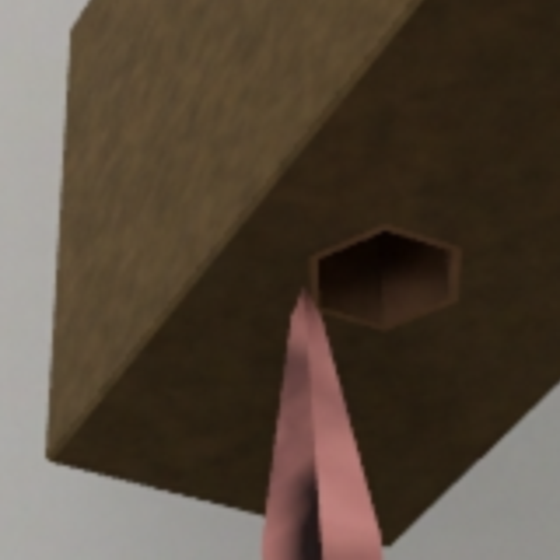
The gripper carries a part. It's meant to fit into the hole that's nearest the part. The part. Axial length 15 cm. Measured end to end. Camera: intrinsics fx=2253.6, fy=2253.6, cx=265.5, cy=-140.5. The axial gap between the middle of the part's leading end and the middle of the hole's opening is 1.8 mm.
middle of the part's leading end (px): (303, 285)
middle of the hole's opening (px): (385, 279)
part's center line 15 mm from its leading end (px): (317, 487)
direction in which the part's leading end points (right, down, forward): [-0.04, -0.58, 0.82]
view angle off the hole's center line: 53.8°
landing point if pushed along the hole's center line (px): (303, 260)
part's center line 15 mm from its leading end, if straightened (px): (312, 509)
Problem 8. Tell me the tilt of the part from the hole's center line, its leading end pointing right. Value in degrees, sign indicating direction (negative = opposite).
-1.3
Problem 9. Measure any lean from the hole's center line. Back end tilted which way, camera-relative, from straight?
Toward the camera.
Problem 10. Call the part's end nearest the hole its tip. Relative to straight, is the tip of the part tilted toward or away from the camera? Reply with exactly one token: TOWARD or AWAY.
AWAY
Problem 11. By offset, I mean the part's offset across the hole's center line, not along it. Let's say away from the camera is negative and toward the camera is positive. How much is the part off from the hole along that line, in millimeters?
+2 mm
